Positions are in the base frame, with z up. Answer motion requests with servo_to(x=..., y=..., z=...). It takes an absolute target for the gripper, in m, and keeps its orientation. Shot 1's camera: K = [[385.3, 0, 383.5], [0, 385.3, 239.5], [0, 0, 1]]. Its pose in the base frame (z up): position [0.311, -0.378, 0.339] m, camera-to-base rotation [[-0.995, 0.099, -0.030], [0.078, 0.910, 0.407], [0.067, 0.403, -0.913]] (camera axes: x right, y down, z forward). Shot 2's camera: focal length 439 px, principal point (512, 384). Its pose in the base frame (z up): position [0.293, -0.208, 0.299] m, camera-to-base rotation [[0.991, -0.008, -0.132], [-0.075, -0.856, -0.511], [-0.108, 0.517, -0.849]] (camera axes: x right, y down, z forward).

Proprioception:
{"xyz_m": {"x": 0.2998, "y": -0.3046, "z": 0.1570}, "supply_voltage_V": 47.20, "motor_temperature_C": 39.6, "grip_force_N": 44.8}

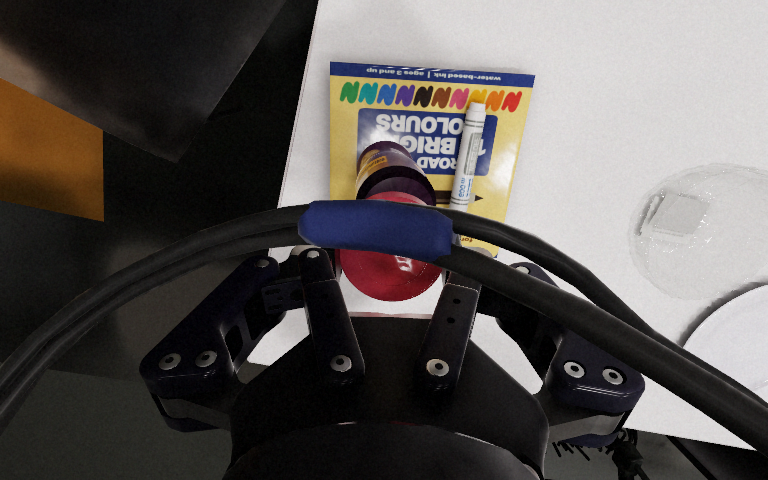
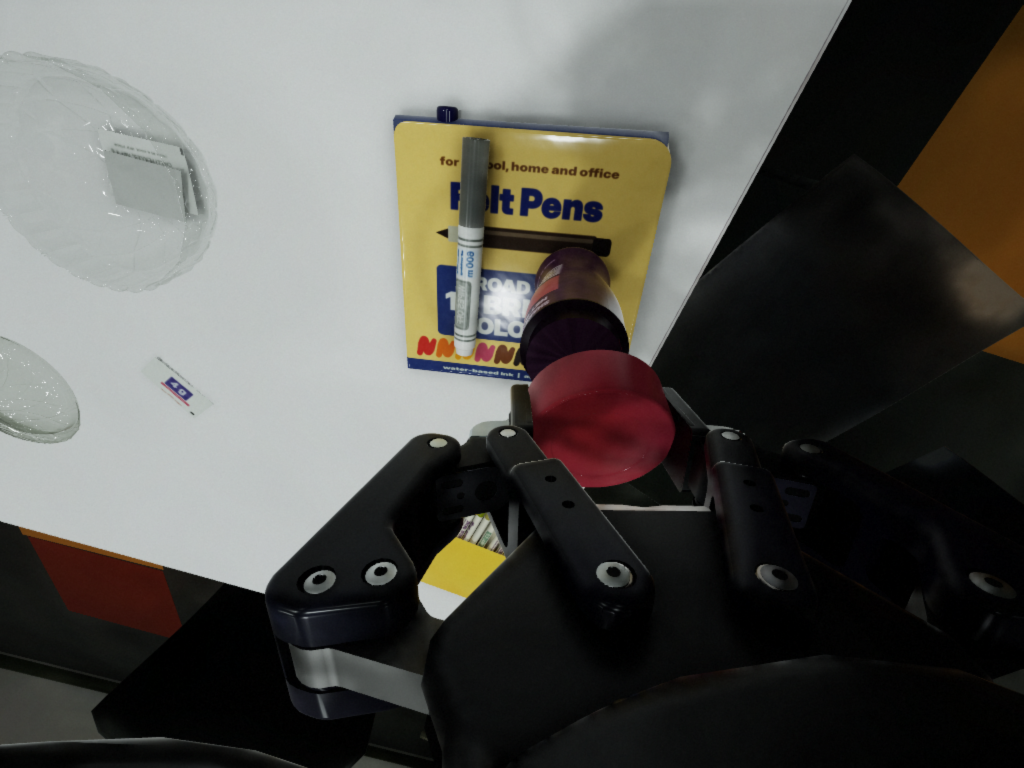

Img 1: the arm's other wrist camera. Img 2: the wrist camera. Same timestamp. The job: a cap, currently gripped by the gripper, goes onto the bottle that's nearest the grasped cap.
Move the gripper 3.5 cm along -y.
servo_to(x=0.2998, y=-0.3396, z=0.1570)
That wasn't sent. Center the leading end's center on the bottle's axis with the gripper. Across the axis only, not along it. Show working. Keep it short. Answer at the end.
Now at {"x": 0.2998, "y": -0.3046, "z": 0.1570}
Move by {"x": -0.0064, "y": -0.0020, "z": 0.0000}
x: 0.2998 - 0.0064 = 0.2934
y: -0.3046 - 0.0020 = -0.3066
z: 0.1570 + 0.0000 = 0.1570
Answer: servo_to(x=0.2934, y=-0.3066, z=0.1570)
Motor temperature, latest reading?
39.6 C
